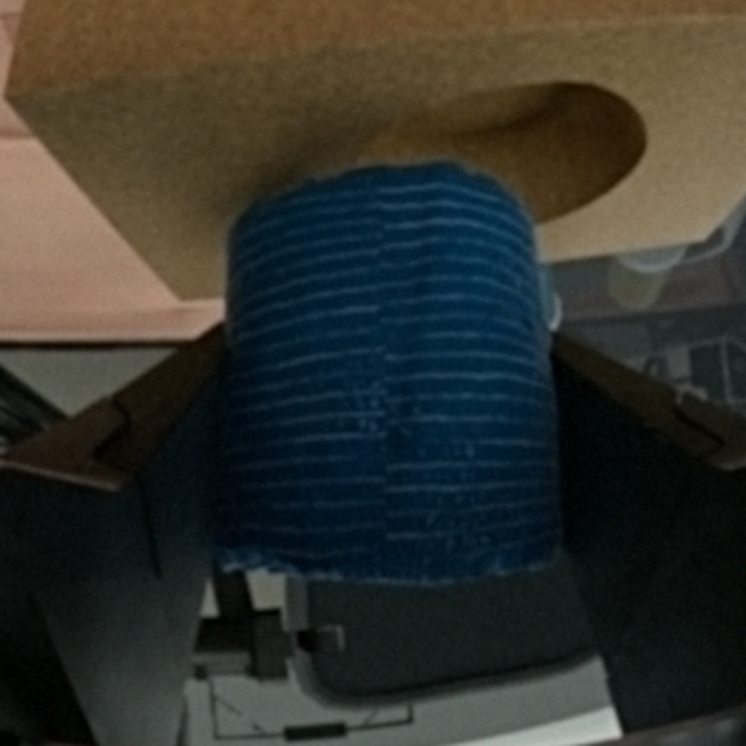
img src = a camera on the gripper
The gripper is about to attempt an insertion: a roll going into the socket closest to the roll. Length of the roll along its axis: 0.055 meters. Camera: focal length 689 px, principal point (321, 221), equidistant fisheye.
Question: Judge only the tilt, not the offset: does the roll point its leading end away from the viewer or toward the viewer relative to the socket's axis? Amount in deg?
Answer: 1° away
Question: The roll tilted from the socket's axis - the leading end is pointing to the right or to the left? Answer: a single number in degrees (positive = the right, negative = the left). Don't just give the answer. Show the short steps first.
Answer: Leading end at (379, 226)
50 mm back along its center line: (386, 544)
If it were straight, that would be at (414, 542)
The difference has a component of 26.6 px to the left
At about 6.96 px/mm, that's 26.6 / 6.96 = 3.8 mm
Its tail end leans asin(3.8 / 50) = 4° that way, so its leading end points to the right
Answer: 4
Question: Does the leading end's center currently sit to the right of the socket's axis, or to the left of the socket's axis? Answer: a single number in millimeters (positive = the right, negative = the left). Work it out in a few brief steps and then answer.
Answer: Leading end at (379, 226), socket at (500, 173)
Gap along the axis ≈ 6.0 mm
Pushed straight in, it lands at (375, 194)
Its miss has a component of 126.7 px to the left
Scale that way ≈ 6.0 px/mm
Offset = 126.7 / 6.0 = 21.1 mm
Answer: -21.1
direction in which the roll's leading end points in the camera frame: [0.00, -0.90, 0.44]
